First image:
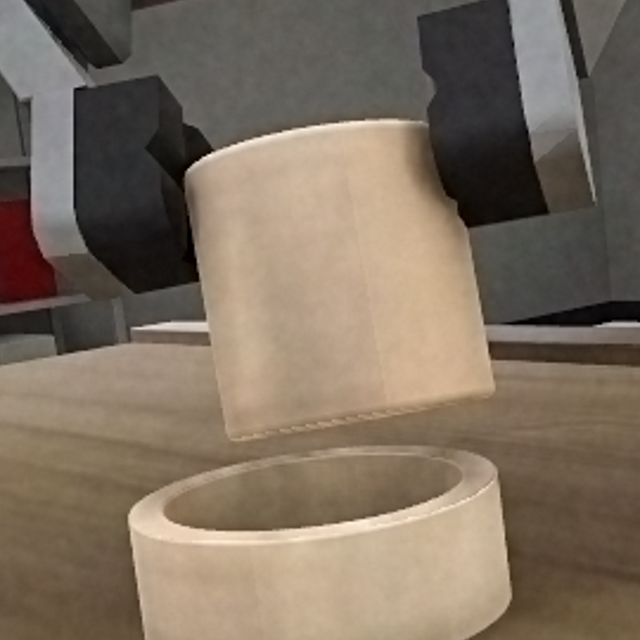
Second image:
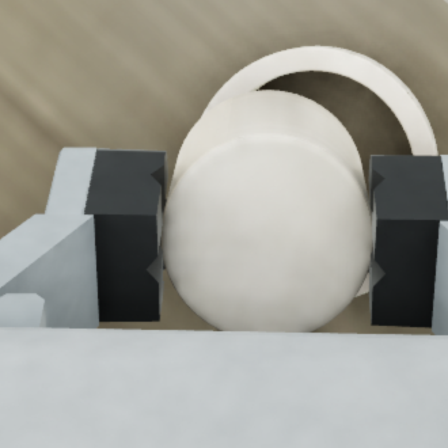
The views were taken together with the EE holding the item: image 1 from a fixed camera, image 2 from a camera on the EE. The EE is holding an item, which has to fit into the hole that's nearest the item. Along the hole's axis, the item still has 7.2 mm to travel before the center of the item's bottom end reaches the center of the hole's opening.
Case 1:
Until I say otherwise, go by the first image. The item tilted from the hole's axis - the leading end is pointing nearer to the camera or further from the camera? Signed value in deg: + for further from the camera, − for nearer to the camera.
-11

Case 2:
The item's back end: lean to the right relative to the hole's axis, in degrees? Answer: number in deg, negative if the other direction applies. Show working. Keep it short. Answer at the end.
Leading end at [363, 419]
20 mm back along its center line: [331, 237]
If it were straight, that would be at [341, 234]
The difference has a component of 9.4 px to the left
At about 9.38 px/mm, that's 9.4 / 9.38 = 1.0 mm
Its back end leans asin(1.0 / 20) = 3° that way, so its leading end points to the right
Final answer: -3

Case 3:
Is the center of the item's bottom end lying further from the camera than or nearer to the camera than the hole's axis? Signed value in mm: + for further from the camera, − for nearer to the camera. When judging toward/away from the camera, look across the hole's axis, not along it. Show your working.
Leading end at [363, 419], hole at [314, 489]
Gap along the axis ≈ 7.2 mm
Pushed straight in, it lands at [370, 484]
Its miss has a component of 2.1 px nearer to the camera
Scale that way ≈ 2.04 px/mm
Offset = 2.1 / 2.04 = 1.0 mm
Final answer: -1.0

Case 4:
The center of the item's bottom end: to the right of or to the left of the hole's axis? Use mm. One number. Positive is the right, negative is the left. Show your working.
Leading end at [363, 419], hole at [314, 489]
Gap along the axis ≈ 7.2 mm
Pushed straight in, it lands at [370, 484]
Its miss has a component of 56.2 px to the right
Scale that way ≈ 9.2 px/mm
Offset = 56.2 / 9.2 = 6.1 mm
Final answer: 6.1
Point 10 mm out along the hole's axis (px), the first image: [303, 399]
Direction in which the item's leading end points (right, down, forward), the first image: [0.17, 0.99, -0.01]
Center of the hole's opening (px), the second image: [312, 174]
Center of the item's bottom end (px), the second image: [268, 181]
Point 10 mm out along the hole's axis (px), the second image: [307, 181]
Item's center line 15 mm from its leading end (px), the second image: [268, 209]
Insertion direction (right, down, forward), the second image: [0.09, 0.06, 0.99]
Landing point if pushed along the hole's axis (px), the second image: [273, 176]
